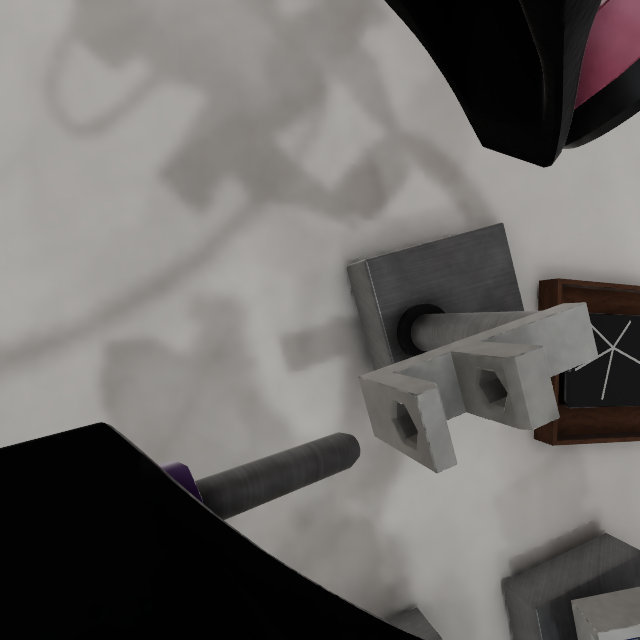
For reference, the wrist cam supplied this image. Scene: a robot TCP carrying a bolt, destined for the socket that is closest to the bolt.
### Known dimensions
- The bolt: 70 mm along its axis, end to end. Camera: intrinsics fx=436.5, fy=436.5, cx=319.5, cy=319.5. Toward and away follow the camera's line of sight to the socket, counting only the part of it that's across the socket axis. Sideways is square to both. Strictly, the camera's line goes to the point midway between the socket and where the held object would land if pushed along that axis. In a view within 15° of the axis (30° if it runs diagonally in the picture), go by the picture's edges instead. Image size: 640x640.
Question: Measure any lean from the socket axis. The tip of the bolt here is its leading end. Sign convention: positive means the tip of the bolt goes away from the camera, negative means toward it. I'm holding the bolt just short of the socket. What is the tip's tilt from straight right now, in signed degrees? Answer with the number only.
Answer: 22
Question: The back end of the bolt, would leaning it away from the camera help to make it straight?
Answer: Yes
